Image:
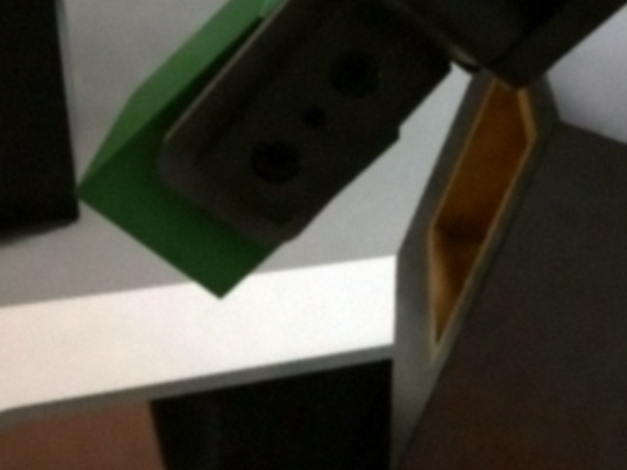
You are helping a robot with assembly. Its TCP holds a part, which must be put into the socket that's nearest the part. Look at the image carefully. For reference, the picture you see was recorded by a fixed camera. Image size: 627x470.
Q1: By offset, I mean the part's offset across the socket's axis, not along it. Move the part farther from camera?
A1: Yes

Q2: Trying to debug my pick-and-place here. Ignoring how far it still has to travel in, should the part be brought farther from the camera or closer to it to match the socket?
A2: Farther

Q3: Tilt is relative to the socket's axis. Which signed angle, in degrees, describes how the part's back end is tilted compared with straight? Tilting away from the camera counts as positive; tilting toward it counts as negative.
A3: -11°

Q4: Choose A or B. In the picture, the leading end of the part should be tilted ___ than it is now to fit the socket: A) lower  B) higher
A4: B

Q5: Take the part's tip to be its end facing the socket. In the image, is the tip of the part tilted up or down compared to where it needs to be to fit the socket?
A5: down

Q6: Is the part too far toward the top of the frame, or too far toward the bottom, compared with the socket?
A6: Too far toward the bottom

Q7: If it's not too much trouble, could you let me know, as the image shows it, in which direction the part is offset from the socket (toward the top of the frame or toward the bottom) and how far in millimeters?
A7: Toward the bottom of the frame, 3.8 mm

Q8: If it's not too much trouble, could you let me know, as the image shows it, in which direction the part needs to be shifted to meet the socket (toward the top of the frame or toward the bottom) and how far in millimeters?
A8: Toward the top of the frame, 3.8 mm
